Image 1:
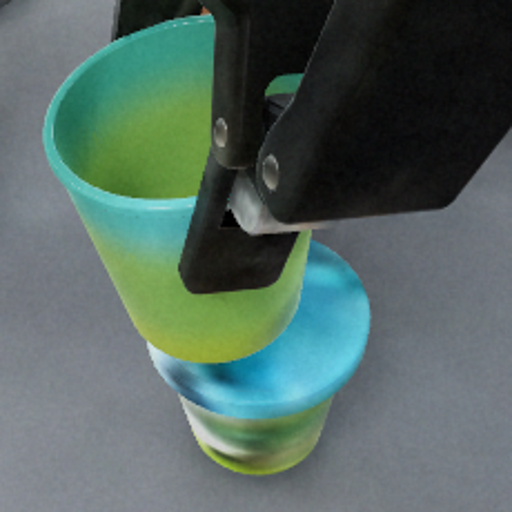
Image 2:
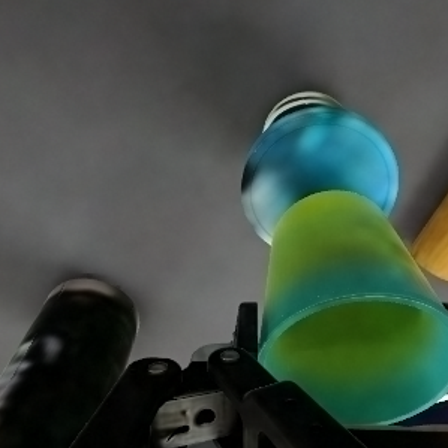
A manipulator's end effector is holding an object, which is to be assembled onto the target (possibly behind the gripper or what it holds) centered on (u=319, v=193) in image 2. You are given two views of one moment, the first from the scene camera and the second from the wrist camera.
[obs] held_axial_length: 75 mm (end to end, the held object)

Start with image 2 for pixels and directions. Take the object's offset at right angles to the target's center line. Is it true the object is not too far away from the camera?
No

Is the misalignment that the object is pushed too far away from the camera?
Yes

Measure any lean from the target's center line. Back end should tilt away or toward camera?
toward

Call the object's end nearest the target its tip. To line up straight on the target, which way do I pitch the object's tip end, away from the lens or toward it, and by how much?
Away from the lens, 2°
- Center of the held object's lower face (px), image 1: (212, 295)
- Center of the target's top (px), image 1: (251, 307)
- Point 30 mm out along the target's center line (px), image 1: (250, 247)
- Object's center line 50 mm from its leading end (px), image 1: (193, 179)
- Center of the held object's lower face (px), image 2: (329, 240)
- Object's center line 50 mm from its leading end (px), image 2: (346, 317)
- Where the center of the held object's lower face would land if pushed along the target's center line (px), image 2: (325, 220)
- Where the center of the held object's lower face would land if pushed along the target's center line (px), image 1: (215, 329)

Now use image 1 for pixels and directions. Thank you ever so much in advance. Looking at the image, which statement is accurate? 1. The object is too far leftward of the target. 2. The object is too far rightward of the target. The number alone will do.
1

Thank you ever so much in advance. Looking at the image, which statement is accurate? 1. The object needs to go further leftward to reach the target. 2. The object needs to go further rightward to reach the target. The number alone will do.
2
